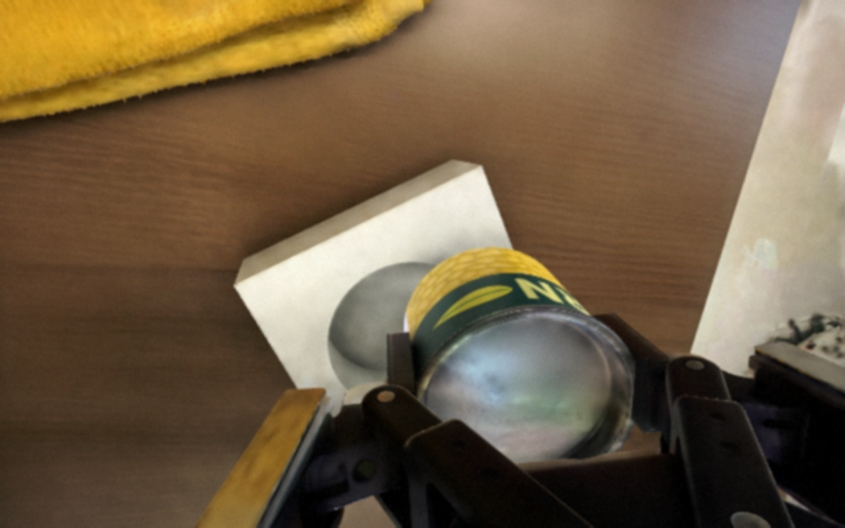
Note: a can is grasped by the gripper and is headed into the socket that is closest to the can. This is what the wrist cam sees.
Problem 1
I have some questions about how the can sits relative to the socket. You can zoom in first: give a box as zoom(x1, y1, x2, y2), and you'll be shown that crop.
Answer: zoom(200, 68, 660, 528)
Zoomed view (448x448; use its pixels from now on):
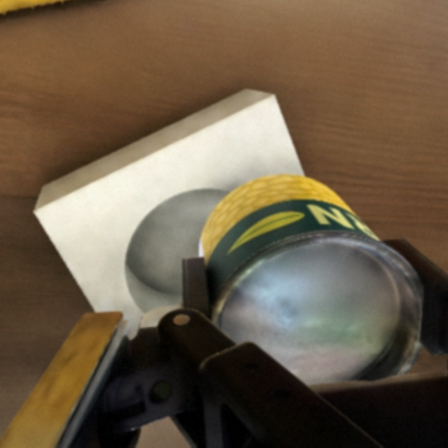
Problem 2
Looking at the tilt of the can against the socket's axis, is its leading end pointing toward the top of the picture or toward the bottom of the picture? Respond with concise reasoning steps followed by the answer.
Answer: Leading end at [277, 249]
50 mm back along its center line: [312, 324]
If it were straight, that would be at [338, 311]
The difference has a component of 10.9 px toward the bottom of the picture
At about 2.97 px/mm, that's 10.9 / 2.97 = 3.7 mm
Its back end leans asin(3.7 / 50) = 4° that way, so its leading end points toward the top of the picture
=> Up
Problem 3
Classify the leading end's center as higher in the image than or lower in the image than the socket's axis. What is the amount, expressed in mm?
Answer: Higher, 8.5 mm
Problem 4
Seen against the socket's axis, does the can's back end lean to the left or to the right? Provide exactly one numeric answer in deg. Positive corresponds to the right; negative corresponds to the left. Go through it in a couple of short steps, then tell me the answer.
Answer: Leading end at [277, 249]
50 mm back along its center line: [312, 324]
If it were straight, that would be at [338, 311]
The difference has a component of 24.0 px to the left
At about 3.07 px/mm, that's 24.0 / 3.07 = 7.8 mm
Its back end leans asin(7.8 / 50) = 9° that way, so its leading end points to the right
=> -9
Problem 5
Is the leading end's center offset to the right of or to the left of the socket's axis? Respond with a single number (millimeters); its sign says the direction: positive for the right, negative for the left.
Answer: 27.8
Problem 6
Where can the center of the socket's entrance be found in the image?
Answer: [203, 263]
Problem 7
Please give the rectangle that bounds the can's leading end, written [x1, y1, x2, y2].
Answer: [198, 173, 354, 316]
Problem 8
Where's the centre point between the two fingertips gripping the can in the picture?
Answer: [290, 267]
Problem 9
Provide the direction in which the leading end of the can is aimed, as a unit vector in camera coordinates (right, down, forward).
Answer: [-0.09, -0.34, 0.94]
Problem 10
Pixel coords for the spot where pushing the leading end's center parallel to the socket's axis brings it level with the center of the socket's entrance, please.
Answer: [266, 237]
